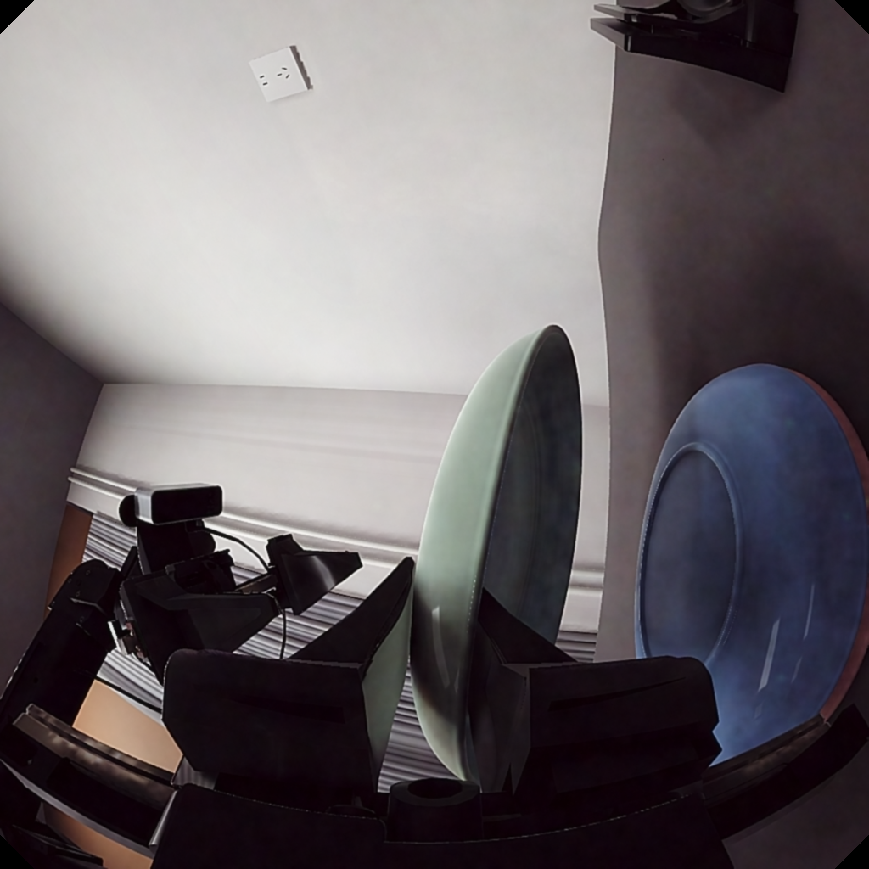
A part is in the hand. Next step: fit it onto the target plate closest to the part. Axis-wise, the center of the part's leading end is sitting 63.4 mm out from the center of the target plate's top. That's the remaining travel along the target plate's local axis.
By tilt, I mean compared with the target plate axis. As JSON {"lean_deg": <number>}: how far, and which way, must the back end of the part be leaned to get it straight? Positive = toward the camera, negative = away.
{"lean_deg": 14}
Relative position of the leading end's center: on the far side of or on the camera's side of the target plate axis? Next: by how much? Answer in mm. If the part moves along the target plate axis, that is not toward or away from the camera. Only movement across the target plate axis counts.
12.3 mm to the camera's side
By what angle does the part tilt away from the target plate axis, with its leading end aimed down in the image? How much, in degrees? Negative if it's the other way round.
3
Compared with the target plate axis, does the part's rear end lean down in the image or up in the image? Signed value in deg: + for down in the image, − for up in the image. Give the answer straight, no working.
-3
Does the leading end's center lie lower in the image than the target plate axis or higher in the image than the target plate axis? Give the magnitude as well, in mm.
0.6 mm lower
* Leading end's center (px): [552, 561]
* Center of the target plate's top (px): [676, 566]
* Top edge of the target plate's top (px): [679, 447]
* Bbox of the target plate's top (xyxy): [638, 444, 737, 689]
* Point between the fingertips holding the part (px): [431, 575]
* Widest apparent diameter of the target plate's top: 246 px
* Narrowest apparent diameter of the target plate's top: 96 px
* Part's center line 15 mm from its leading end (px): [520, 556]
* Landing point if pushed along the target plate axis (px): [686, 568]
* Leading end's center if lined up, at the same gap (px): [550, 559]
